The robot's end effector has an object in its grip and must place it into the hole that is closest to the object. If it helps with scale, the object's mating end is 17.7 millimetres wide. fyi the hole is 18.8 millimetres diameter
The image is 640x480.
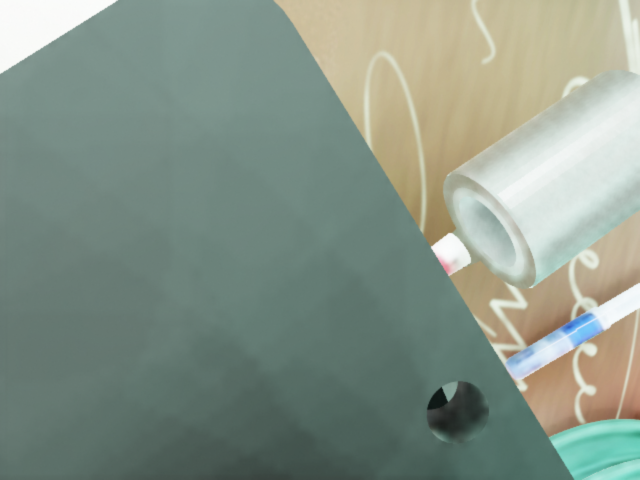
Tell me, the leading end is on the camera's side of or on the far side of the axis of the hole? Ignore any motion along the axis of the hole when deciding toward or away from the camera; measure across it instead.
Far side
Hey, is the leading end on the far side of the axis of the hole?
Yes
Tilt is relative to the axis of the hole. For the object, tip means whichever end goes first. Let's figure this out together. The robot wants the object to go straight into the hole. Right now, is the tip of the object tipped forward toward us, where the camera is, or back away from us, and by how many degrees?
Forward toward us, 3 degrees.
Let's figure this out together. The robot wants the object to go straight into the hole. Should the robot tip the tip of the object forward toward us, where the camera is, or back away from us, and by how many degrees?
Back away from us, 3 degrees.
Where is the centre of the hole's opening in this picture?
[486, 232]
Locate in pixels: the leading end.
[459, 248]
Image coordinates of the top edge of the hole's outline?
[461, 198]
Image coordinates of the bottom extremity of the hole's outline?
[512, 266]
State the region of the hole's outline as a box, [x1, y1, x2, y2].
[459, 196, 516, 267]
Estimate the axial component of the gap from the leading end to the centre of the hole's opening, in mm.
5.9
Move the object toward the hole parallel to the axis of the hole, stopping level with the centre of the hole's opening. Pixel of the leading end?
[479, 234]
